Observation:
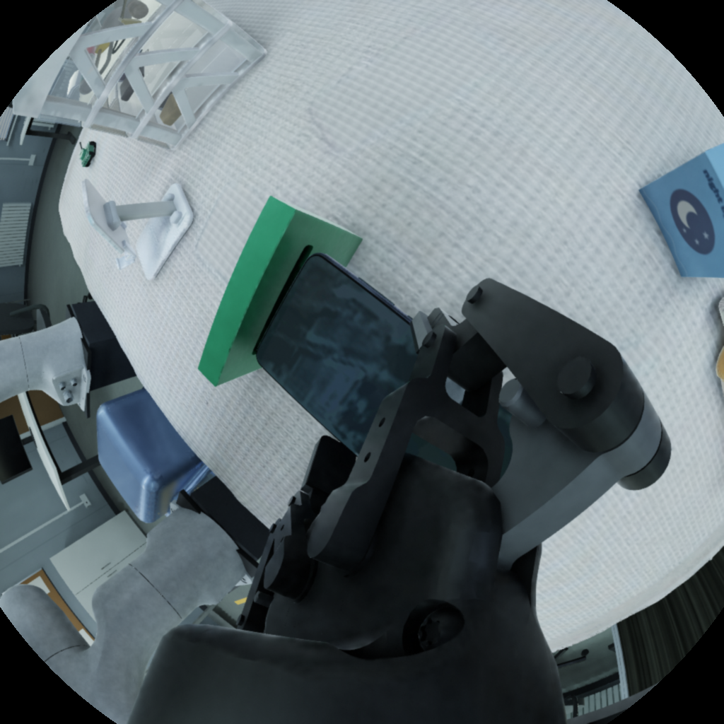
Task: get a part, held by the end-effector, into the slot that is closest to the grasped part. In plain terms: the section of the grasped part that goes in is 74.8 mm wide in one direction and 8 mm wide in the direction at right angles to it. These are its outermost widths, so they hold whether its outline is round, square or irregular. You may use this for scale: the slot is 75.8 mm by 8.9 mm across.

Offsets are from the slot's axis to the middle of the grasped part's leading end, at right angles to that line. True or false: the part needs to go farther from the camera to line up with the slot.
True
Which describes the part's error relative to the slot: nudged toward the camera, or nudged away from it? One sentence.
It's nudged toward the camera.
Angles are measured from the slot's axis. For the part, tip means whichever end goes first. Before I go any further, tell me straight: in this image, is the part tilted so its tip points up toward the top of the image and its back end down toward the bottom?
Yes
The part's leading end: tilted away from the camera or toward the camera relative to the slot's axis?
away
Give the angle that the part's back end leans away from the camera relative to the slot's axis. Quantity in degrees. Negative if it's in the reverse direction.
-2
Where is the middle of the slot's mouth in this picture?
(279, 303)
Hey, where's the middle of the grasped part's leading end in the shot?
(281, 305)
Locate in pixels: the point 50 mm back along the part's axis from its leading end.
(348, 364)
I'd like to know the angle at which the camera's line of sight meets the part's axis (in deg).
61°
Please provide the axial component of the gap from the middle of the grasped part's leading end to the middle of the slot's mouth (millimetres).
5.6 mm
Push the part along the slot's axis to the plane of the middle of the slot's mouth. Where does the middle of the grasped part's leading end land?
(274, 300)
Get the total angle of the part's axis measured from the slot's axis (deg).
4°
